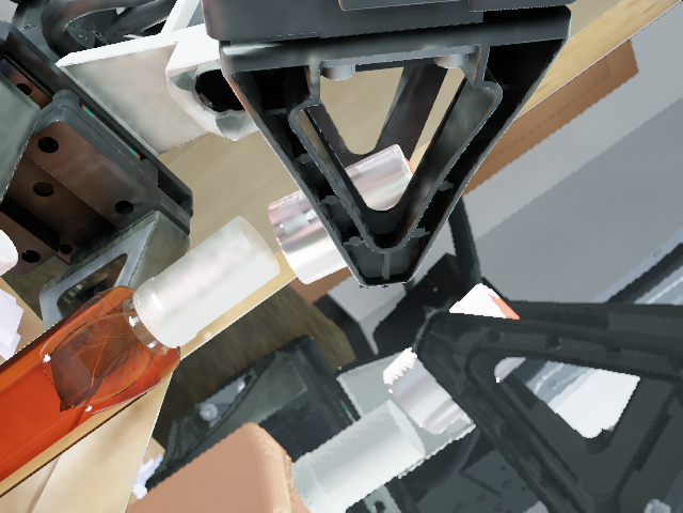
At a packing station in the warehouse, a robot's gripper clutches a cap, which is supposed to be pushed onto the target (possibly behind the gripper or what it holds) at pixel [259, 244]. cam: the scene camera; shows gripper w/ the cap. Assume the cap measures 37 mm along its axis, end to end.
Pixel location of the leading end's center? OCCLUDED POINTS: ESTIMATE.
(288, 244)
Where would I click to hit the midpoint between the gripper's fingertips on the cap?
(374, 244)
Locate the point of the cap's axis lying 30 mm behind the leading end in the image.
(394, 194)
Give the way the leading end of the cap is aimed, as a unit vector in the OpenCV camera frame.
[-0.90, 0.42, 0.13]
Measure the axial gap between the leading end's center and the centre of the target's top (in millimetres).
5.6 mm
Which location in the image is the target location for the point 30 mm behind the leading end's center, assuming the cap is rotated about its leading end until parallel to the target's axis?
(383, 175)
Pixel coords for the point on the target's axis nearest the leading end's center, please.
(276, 231)
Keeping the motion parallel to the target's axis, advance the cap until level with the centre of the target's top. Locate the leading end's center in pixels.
(271, 256)
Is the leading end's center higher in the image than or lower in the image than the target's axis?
lower
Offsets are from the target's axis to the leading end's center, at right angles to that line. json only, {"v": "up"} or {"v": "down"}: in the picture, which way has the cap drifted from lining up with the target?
{"v": "down"}
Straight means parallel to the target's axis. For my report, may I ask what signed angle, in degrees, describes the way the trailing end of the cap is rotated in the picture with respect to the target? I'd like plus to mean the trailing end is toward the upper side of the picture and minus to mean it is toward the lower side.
-11°
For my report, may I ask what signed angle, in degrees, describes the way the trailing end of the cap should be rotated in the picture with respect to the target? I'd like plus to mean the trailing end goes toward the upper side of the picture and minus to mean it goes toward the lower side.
+11°
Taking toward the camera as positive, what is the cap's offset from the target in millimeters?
-2.7 mm
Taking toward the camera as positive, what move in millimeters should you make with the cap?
2.7 mm
